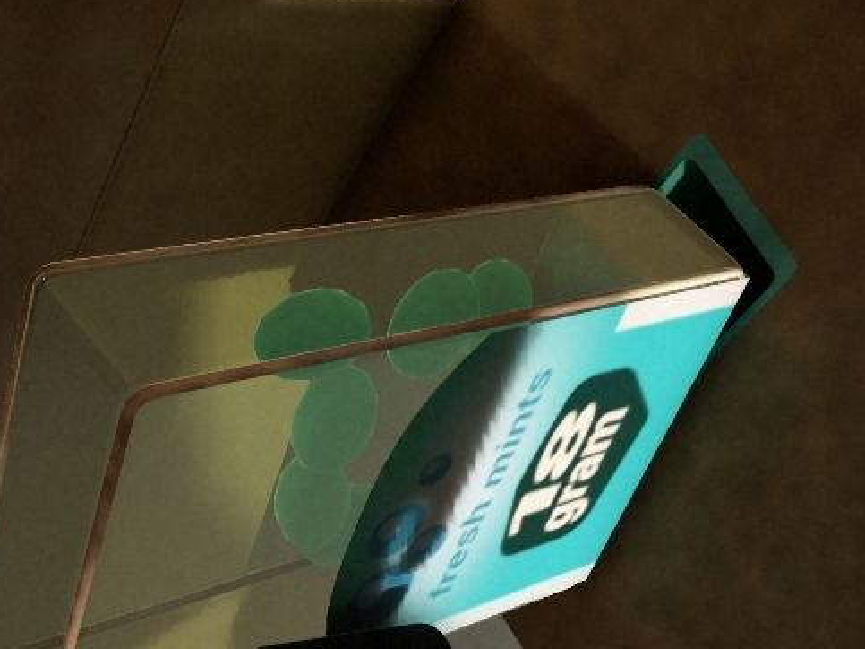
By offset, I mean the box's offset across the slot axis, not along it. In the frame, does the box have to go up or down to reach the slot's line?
It has to go up in the frame.
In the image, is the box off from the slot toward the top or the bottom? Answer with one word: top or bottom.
bottom
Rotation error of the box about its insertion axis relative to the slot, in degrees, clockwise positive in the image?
-14
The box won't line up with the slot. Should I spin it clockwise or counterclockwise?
Spin it 14° clockwise.
